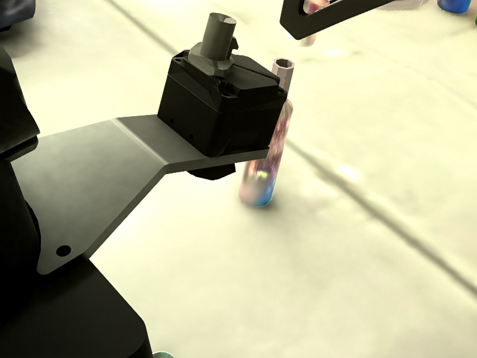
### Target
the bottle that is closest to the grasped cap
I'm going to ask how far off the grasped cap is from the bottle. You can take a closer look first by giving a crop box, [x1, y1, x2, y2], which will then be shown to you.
[220, 0, 350, 130]
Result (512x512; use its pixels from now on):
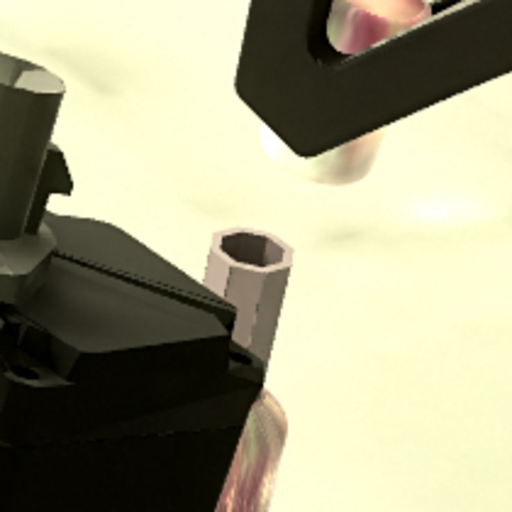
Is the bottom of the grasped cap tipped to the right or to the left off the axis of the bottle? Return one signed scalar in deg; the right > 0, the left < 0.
-7
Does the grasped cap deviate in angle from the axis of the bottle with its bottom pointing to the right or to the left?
Left
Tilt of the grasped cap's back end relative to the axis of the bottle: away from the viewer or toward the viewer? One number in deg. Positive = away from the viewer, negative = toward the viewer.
-2
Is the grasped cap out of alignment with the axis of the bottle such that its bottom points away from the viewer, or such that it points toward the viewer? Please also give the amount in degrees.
2° away
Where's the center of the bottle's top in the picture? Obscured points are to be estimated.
(252, 249)
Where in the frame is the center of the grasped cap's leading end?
(313, 154)
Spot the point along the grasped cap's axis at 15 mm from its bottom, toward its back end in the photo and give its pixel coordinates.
(349, 62)
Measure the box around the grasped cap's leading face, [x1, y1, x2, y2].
[257, 120, 370, 189]
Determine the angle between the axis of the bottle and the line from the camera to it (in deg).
61
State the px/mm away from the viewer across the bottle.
3.4
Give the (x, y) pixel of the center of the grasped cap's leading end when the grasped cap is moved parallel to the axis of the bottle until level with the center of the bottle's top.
(291, 252)
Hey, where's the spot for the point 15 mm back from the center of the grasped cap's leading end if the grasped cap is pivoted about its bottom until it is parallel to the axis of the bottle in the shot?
(336, 57)
